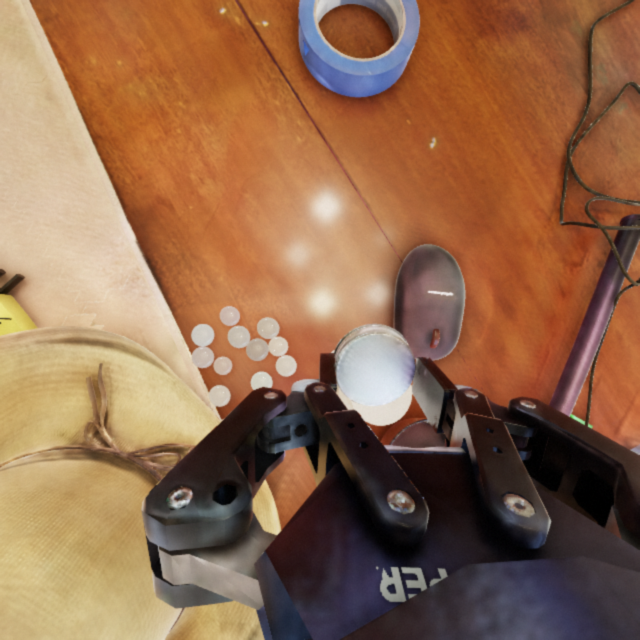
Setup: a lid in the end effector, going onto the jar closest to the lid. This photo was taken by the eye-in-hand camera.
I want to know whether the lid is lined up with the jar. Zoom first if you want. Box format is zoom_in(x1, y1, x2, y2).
zoom_in(270, 240, 470, 440)
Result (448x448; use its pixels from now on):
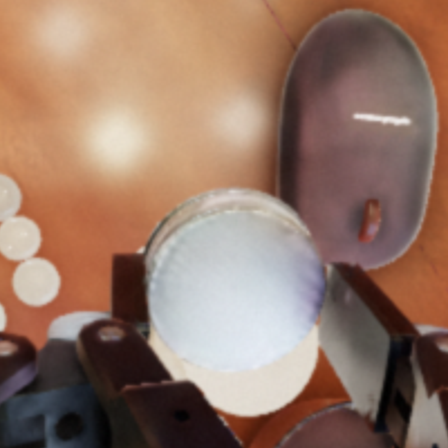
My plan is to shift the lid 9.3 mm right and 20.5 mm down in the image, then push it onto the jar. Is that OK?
No. Tilt the lid's back end 3° right and 19° up in the image, pivoting on its leading end. Then make that move, and push it straight on.
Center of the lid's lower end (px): [227, 272]
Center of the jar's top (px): [250, 343]
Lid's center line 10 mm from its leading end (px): [235, 290]
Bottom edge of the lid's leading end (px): [222, 350]
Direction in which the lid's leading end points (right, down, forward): [-0.02, -0.31, 0.95]
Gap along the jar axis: 13.6 mm
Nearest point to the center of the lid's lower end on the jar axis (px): [265, 355]
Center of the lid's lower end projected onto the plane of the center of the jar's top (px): [215, 266]
